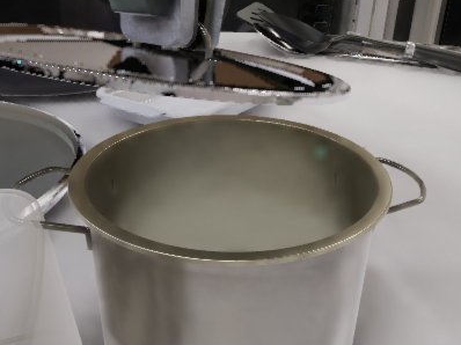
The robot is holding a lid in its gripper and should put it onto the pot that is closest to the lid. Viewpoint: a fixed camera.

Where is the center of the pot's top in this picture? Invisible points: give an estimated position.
(237, 165)
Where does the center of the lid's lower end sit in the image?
(169, 64)
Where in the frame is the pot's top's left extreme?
(71, 167)
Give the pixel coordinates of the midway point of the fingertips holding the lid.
(170, 43)
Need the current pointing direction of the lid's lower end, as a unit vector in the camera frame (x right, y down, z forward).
[-0.17, 0.95, 0.28]
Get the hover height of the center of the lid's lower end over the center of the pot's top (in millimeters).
32.5
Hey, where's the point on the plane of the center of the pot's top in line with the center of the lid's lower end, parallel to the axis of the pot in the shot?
(173, 170)
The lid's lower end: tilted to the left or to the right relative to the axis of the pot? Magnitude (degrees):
6.6° left
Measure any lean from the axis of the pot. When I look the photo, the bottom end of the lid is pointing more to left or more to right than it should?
left
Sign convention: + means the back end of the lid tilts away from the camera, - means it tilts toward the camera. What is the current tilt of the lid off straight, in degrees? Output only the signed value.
+7.1
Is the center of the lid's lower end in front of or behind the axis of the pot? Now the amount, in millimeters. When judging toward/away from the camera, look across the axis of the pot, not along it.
3.2 mm in front
